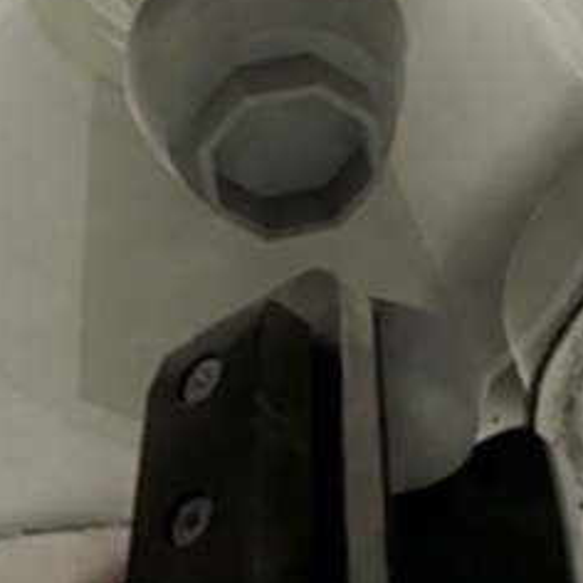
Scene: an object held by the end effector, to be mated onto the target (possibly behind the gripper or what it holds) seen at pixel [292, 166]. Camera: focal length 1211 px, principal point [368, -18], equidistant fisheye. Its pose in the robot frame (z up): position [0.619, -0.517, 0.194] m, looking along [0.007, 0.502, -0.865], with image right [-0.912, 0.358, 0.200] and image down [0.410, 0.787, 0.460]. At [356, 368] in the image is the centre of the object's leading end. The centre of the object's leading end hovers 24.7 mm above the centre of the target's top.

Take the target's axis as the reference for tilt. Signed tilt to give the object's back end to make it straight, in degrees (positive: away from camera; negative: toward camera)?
-11°
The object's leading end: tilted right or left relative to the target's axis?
Right
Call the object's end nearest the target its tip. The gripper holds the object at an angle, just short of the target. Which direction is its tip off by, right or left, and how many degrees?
Right, 19 degrees
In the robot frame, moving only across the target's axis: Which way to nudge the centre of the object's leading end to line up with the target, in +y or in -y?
-y
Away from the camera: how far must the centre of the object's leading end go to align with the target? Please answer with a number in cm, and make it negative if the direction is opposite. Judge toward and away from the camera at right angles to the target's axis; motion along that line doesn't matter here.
-1.12
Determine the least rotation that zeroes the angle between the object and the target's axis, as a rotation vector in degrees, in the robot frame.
[6, -21, 0]
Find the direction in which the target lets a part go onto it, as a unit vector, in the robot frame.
[0.00, 0.00, -1.00]
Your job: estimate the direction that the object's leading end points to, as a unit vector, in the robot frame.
[-0.36, -0.10, -0.93]
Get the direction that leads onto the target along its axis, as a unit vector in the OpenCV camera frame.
[-0.20, -0.46, 0.87]
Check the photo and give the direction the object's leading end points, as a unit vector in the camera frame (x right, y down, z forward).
[0.11, -0.66, 0.75]
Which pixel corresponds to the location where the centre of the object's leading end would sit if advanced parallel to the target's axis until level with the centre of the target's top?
[319, 231]
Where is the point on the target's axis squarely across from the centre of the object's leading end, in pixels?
[327, 302]
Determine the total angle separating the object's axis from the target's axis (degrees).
22°
